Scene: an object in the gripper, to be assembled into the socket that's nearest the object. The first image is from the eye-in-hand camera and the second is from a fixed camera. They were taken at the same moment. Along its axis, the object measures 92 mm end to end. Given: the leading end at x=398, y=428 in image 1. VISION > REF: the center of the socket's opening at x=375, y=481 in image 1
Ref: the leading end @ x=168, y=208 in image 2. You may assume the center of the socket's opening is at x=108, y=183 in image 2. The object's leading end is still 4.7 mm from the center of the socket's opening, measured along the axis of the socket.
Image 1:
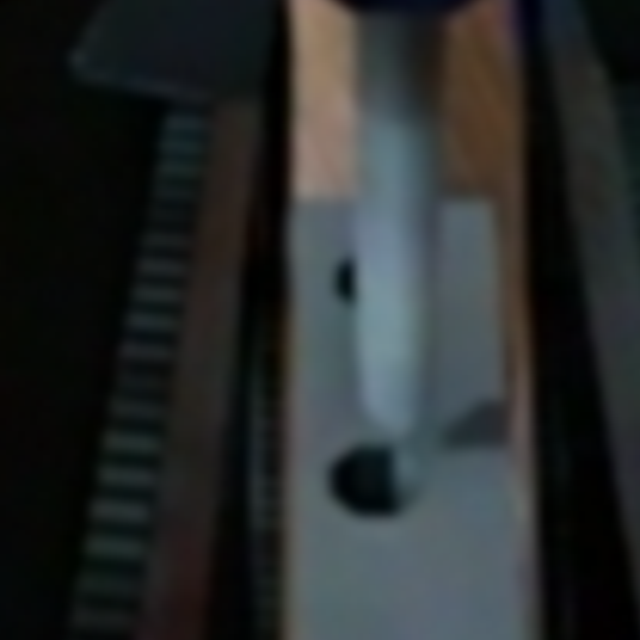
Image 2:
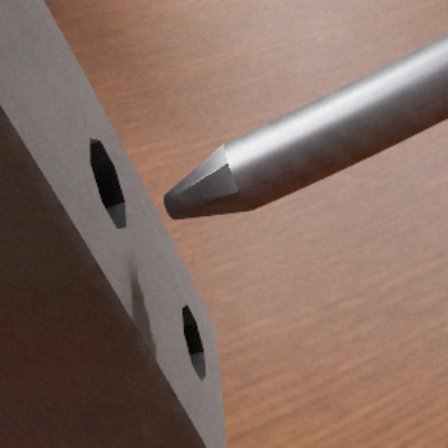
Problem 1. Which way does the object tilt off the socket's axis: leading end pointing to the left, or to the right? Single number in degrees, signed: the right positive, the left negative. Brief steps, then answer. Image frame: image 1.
Leading end at x=398, y=428
50 mm back along its center line: x=398, y=109
If it were straight, that would be at x=398, y=61
The difference has a component of 0.3 px to the left
At about 13.45 px/mm, that's 0.3 / 13.45 = 0.0 mm
Its back end leans asin(0.0 / 50) = 0° that way
=> 0
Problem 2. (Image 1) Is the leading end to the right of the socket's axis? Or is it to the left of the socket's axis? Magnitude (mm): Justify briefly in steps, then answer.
Leading end at x=398, y=428, socket at x=375, y=481
Gap along the axis ≈ 4.7 mm
Pushed straight in, it lands at x=398, y=453
Its miss has a component of 23.7 px to the right
Scale that way ≈ 10.49 px/mm
Offset = 23.7 / 10.49 = 2.3 mm
=> 2.3 mm right
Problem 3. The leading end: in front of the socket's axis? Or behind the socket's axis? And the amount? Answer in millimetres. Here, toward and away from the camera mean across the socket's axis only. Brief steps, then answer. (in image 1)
Image 1: leading end at x=398, y=428, socket at x=375, y=481
Image 2: leading end at x=168, y=208, socket at x=108, y=183
Let g be the gap along the axis, d the offset away from image 1's camera, and s the offset to the right in image 1
s ≈ 2.3 mm
In image 1 it looks 5.4 mm out along the axis: 0.54 g + 0.84 d - 0.01 s = 5.4
In image 2 it looks 4.7 mm out along the axis: 0.97 g + 0.15 d - 0.18 s = 4.7
Solving: g = 4.7 mm, d = 3.4 mm
=> 3.4 mm behind
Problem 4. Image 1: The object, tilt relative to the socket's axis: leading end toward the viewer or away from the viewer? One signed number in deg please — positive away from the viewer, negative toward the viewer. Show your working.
Leading end at x=398, y=428
50 mm back along its center line: x=398, y=109
If it were straight, that would be at x=398, y=61
The difference has a component of 45.4 px toward the viewer
At about 8.77 px/mm, that's 45.4 / 8.77 = 5.2 mm
Its back end leans asin(5.2 / 50) = 6° that way, so its leading end points away from the viewer
=> 6
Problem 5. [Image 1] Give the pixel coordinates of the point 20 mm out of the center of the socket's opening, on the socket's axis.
x=372, y=364
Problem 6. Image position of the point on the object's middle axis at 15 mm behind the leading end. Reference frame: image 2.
x=312, y=143
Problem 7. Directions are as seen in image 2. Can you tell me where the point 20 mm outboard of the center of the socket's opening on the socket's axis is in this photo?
x=306, y=111
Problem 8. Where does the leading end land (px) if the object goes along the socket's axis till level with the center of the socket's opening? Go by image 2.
x=122, y=223
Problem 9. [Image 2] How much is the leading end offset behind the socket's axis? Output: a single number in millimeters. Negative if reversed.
0.6
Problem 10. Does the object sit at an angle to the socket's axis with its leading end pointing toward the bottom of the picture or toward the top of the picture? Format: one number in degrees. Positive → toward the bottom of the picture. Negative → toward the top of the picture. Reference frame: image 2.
4
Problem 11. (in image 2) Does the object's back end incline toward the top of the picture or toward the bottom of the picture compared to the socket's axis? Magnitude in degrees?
4° up
